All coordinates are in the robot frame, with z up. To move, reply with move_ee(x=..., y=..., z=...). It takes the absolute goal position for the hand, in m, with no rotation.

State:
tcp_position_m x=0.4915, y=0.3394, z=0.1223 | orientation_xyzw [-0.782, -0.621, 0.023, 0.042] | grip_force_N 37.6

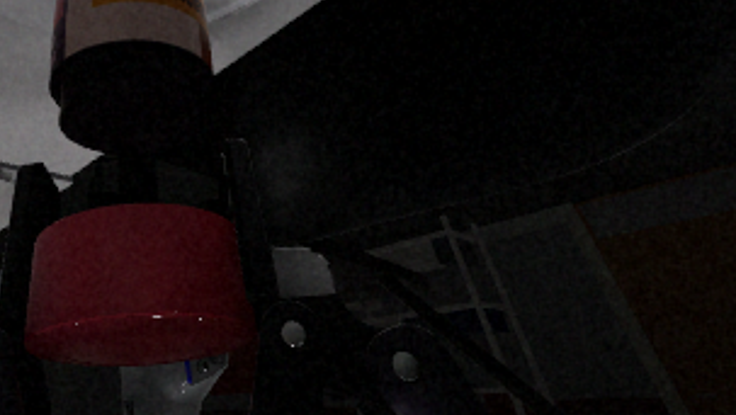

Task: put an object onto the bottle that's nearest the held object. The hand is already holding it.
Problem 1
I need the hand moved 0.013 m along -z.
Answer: move_ee(x=0.4915, y=0.3394, z=0.1093)
